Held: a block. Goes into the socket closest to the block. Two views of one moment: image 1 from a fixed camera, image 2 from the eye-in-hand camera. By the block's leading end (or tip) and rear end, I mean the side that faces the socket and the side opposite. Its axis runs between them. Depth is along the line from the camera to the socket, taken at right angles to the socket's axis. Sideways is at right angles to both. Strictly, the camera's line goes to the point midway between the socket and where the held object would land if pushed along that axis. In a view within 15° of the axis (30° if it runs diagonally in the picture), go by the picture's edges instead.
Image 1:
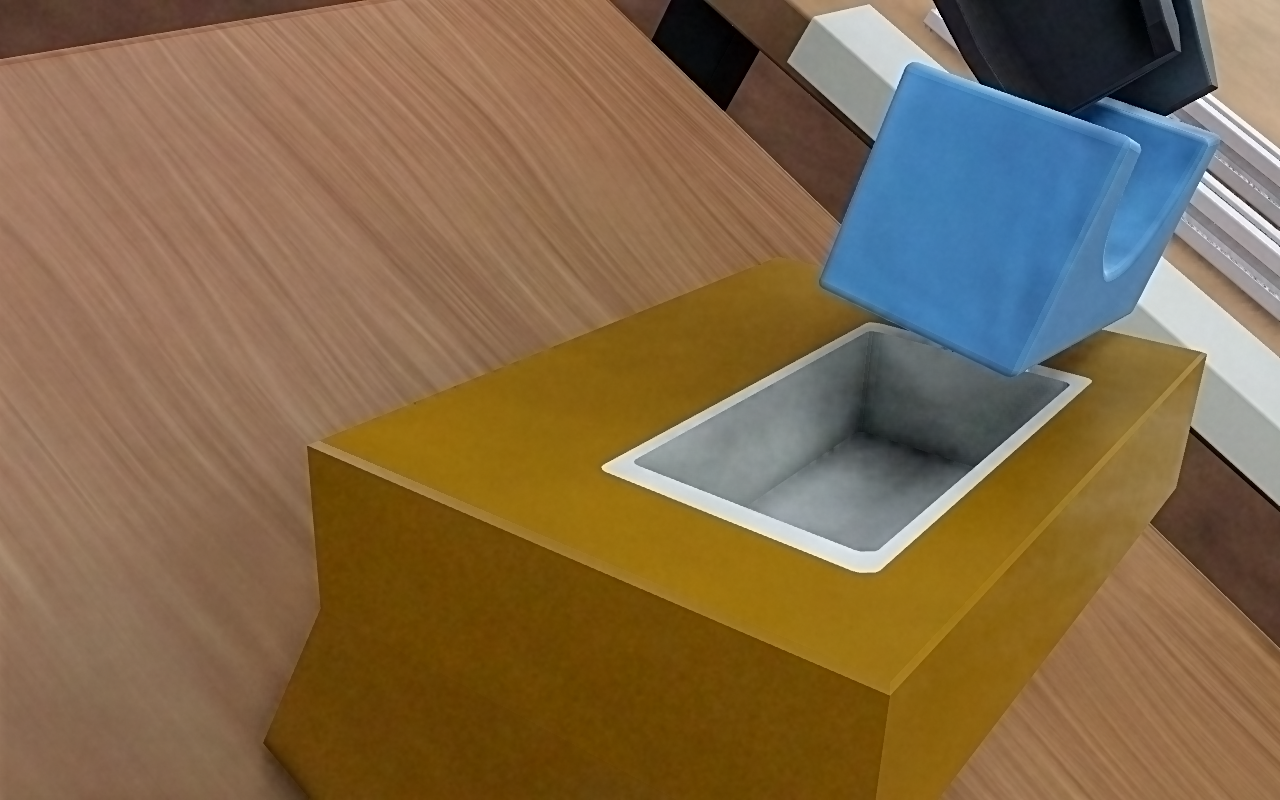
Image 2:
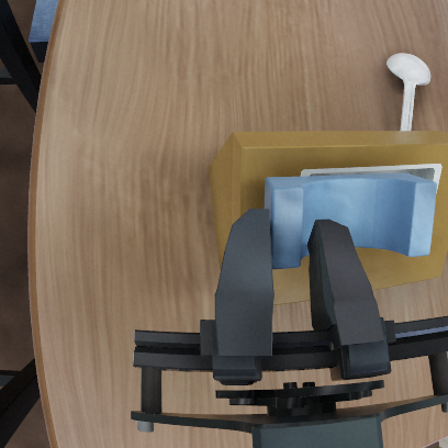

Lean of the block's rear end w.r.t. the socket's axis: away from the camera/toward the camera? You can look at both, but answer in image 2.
toward
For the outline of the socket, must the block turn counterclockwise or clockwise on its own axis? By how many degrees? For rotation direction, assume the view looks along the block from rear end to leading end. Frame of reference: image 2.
clockwise, 1.2°
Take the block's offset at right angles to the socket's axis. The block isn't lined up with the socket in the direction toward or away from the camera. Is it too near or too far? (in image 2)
Too near
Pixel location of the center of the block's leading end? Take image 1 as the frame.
(988, 303)
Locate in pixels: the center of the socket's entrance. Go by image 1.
(870, 419)
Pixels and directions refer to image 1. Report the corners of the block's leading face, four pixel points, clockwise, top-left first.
(809, 288), (972, 248), (1133, 315), (1012, 382)
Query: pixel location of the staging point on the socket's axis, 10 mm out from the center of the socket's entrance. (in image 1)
(878, 352)
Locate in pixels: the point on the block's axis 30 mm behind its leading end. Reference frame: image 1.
(1071, 104)
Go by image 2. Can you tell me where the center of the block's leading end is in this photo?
(336, 208)
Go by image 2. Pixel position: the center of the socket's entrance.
(371, 204)
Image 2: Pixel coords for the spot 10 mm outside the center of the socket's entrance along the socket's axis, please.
(381, 213)
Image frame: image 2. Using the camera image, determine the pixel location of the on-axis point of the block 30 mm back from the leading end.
(359, 228)
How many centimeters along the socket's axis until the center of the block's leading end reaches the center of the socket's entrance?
1.25 cm
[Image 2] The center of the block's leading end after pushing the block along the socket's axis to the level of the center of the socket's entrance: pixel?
(326, 197)
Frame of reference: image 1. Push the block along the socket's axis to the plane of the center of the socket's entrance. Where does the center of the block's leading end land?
(976, 381)
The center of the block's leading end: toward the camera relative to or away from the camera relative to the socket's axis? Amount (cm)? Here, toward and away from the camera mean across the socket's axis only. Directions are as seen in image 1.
away, 2.02 cm
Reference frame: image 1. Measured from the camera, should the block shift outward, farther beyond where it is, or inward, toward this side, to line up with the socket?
Inward
